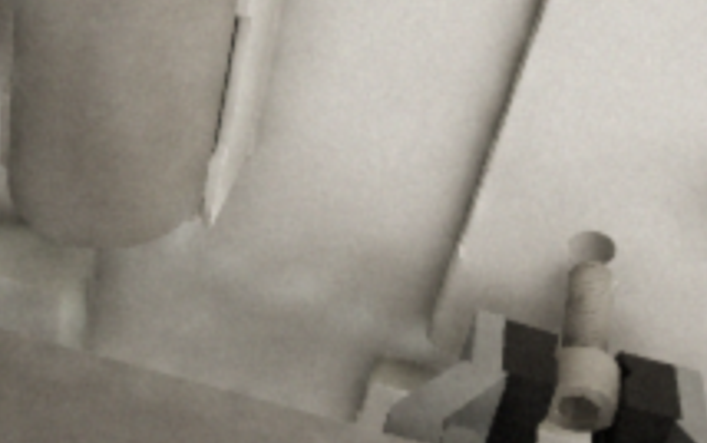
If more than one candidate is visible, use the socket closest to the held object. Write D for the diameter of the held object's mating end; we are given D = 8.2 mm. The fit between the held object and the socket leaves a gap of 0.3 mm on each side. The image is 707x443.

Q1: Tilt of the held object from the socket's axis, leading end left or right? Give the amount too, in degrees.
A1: 0 deg

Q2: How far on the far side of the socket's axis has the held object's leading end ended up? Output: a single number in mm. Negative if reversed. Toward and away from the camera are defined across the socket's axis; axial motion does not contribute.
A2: 3.9

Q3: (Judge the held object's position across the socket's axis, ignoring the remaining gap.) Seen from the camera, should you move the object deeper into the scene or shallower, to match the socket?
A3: Shallower

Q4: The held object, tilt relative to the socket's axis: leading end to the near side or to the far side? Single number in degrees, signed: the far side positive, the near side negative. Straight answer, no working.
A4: -2

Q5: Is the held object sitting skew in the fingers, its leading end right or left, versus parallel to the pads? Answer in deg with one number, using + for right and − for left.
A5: 0
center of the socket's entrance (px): x=591, y=249
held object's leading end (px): x=591, y=276
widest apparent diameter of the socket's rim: 48 px
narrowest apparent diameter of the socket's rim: 34 px
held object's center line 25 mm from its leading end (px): x=580, y=392
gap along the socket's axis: 2.9 mm
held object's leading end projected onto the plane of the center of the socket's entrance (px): x=592, y=264
